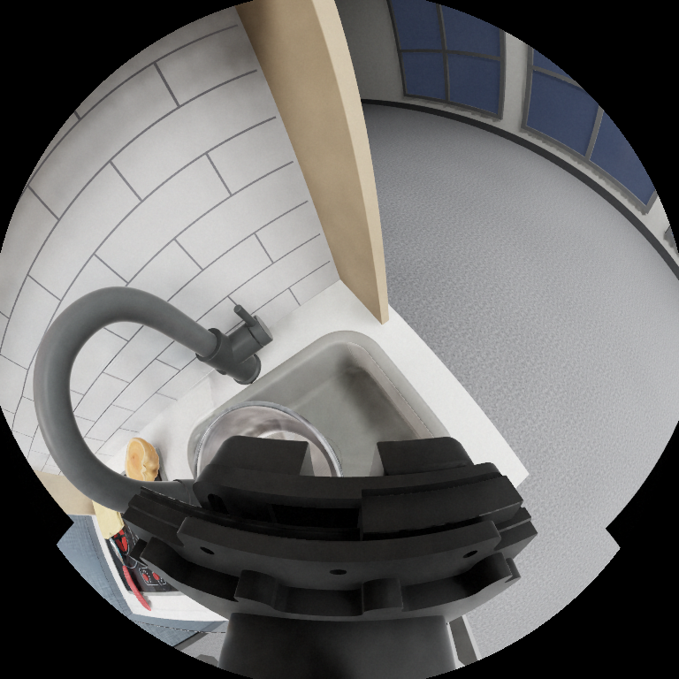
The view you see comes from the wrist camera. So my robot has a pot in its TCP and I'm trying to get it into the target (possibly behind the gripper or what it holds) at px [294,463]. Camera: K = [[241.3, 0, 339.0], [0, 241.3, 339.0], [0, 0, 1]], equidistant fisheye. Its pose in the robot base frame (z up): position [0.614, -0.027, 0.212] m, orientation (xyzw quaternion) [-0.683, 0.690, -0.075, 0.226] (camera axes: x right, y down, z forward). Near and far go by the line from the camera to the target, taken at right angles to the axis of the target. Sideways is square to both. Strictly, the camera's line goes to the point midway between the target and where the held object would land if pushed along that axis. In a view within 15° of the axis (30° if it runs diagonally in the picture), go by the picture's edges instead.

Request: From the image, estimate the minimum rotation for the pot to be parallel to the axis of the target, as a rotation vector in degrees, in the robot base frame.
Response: [1, 4, 0]
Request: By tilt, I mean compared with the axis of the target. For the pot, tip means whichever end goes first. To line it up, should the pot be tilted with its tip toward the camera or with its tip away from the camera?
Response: Tilt it 2° with its tip away from the camera.
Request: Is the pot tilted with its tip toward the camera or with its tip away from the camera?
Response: It's tilted 2° with its tip toward the camera.
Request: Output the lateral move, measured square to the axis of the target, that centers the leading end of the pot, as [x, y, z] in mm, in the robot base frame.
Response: [12.2, -2.4, 0.0]
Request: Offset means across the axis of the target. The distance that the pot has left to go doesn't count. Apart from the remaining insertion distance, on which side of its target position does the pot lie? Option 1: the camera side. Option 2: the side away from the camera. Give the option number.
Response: 2
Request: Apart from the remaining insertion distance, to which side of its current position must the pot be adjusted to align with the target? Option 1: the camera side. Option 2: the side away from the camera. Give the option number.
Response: 1
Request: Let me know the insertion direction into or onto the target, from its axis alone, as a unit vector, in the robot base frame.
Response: [0.00, 0.00, -1.00]
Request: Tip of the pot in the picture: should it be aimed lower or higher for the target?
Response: lower
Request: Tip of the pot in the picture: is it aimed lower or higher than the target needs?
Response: higher
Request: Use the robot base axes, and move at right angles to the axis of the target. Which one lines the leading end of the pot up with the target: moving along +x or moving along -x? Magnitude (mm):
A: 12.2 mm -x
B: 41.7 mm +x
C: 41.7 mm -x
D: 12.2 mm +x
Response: D
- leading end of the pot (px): (286, 477)
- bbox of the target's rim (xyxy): [185, 325, 457, 573]
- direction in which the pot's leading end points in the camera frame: [0.23, 0.35, 0.91]
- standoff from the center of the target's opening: 10.1 mm
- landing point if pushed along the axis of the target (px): (291, 475)
